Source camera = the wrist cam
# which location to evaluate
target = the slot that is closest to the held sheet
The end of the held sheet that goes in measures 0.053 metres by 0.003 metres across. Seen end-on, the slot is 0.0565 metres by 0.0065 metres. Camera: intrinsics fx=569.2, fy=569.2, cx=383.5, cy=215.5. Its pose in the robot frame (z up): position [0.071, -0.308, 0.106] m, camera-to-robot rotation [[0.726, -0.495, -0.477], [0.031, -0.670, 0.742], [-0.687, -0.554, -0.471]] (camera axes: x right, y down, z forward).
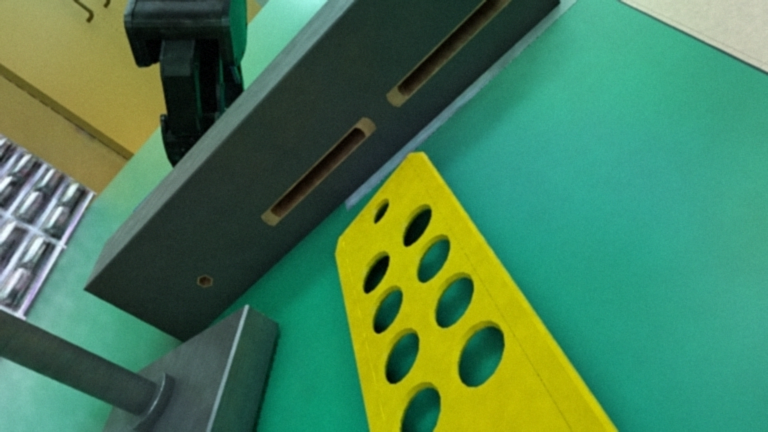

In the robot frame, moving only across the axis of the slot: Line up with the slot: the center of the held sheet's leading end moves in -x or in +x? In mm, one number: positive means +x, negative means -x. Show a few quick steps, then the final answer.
Move right ≈ -22.8 mm, along [0.76, 0.17, -0.63]
Move away from the camera ≈ 2.9 mm, along [-0.62, -0.14, -0.77]
x: -22.8 × 0.76 + 2.9 × -0.62 = -19.1 mm
So: -19.1
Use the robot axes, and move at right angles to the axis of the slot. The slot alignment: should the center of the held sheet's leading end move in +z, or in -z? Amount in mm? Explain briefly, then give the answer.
Move right ≈ -22.8 mm, along [0.76, 0.17, -0.63]
Move away from the camera ≈ 2.9 mm, along [-0.62, -0.14, -0.77]
z: -22.8 × -0.63 + 2.9 × -0.77 = 12.1 mm
So: +z, 12.1 mm
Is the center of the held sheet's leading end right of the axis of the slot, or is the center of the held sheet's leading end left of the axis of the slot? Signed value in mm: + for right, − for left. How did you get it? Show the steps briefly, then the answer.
Leading end at [375, 197], slot at [316, 174]
Gap along the axis ≈ 30.3 mm
Pushed straight in, it lands at [367, 161]
Its miss has a component of 52.5 px right
Scale that way ≈ 2.3 px/mm
Offset = 52.5 / 2.3 = 22.8 mm
So: 22.8
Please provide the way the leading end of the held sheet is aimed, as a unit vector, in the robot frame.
[-0.33, 0.94, -0.05]
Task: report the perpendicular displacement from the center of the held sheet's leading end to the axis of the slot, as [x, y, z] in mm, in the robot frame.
[-19.0, -4.2, 12.3]
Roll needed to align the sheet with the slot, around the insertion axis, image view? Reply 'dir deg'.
cw 6
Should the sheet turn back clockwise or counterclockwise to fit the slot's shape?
clockwise
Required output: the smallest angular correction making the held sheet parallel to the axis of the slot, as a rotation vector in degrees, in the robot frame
[3, 1, -7]
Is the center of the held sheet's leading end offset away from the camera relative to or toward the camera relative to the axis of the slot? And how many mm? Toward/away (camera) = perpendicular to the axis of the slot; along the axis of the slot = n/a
toward, 2.9 mm
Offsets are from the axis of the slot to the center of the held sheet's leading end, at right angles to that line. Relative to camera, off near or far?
Near
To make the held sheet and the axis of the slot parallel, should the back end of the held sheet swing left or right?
left
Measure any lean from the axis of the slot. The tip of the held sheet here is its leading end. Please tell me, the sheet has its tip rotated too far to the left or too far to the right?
Too far to the left.
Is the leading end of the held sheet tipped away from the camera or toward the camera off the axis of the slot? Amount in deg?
away, 7°
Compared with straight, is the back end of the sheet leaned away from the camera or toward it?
Toward the camera
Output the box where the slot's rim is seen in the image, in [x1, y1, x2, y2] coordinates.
[268, 125, 367, 218]
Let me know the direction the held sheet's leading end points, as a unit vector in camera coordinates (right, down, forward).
[-0.17, -0.44, 0.88]
